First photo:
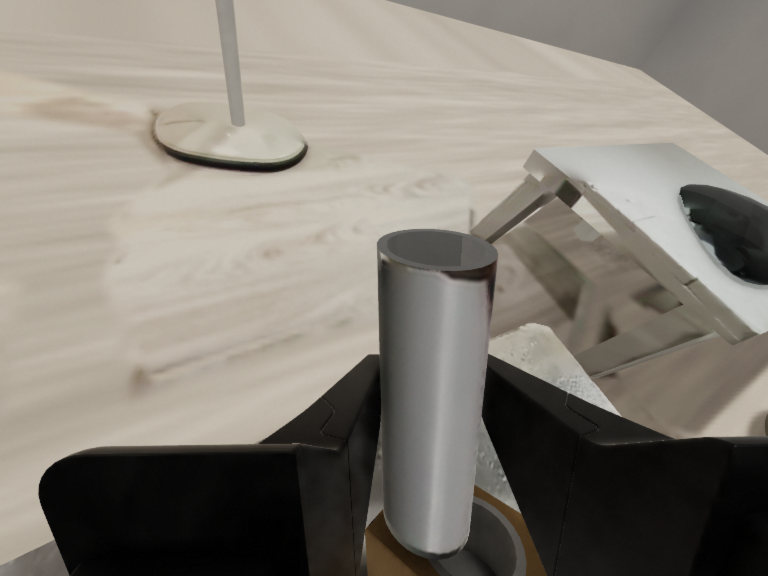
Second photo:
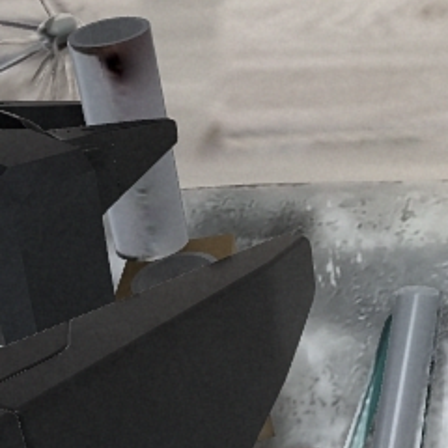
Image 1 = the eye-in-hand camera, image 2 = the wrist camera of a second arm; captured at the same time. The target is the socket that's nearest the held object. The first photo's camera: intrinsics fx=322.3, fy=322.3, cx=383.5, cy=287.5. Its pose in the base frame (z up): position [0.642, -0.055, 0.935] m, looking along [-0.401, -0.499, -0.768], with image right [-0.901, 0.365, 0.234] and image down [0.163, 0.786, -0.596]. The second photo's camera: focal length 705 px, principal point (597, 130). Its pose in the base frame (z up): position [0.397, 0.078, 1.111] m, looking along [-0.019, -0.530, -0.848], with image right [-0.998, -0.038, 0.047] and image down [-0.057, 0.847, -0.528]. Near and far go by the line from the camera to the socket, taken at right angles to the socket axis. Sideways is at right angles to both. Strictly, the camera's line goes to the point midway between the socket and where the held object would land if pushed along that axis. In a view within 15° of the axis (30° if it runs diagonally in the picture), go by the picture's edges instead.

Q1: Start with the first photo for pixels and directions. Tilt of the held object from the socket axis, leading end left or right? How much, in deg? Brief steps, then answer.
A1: Leading end at (424, 515)
50 mm back along its center line: (428, 404)
If it were straight, that would be at (426, 404)
The difference has a component of 1.8 px right
At about 3.16 px/mm, that's 1.8 / 3.16 = 0.6 mm
Its rear end leans asin(0.6 / 50) = 1° that way, so its leading end points left
Answer: left, 1°

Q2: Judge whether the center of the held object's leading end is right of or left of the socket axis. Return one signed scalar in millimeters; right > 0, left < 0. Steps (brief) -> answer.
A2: Leading end at (424, 515), socket at (468, 538)
Gap along the axis ≈ 9.8 mm
Pushed straight in, it lands at (424, 533)
Its miss has a component of 45.5 px left
Scale that way ≈ 2.75 px/mm
Offset = 45.5 / 2.75 = 16.5 mm
Answer: -16.5

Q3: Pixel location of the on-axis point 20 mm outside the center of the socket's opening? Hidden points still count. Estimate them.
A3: (472, 499)

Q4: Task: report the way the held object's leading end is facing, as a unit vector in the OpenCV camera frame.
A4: [0.02, 0.94, 0.33]

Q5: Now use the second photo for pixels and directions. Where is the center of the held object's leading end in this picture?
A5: (152, 244)

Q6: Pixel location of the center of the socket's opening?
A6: (175, 274)

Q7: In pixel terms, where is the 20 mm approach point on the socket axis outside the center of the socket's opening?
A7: (168, 236)

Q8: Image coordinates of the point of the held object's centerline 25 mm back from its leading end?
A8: (143, 196)

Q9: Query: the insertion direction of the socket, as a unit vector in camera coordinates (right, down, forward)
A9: [-0.06, 0.93, 0.37]

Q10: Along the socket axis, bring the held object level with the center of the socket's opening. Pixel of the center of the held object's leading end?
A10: (156, 262)
